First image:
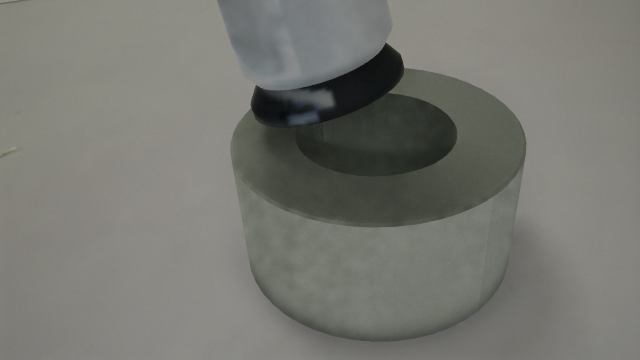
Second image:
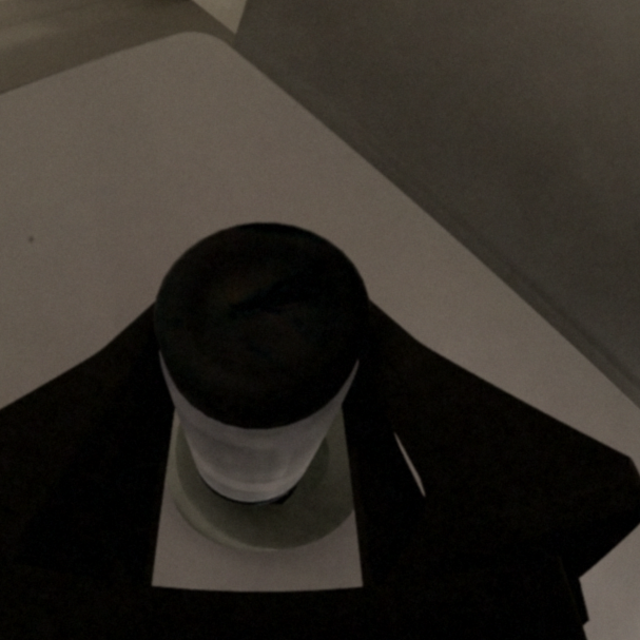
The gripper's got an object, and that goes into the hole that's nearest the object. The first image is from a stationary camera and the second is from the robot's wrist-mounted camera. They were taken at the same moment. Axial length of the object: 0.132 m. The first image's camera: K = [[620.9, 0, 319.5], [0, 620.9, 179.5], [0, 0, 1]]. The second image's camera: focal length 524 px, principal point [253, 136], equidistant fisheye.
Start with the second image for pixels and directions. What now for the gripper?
Tilt the object's tail end 15° to the right, pivoting on its leading end. Shift the object 13 mm to the right and 3 mm toward the top of the picture. Then slide it straight in.
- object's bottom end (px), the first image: [327, 89]
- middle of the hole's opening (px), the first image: [375, 130]
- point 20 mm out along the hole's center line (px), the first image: [374, 66]
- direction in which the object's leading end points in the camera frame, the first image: [0.30, 0.83, 0.47]
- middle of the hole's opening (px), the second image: [276, 453]
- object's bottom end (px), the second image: [251, 452]
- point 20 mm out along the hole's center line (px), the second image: [291, 443]
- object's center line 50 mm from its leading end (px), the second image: [247, 423]
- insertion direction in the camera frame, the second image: [-0.24, 0.70, 0.67]
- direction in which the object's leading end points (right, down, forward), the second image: [0.02, 0.71, 0.71]
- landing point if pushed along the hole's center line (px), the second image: [244, 457]
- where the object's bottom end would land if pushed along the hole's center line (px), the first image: [329, 124]
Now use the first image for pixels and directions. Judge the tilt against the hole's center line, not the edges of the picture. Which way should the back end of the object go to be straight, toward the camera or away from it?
Toward the camera, by 6°.
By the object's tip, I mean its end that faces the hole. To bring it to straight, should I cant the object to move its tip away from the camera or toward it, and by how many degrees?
Tip away from the camera, 6°
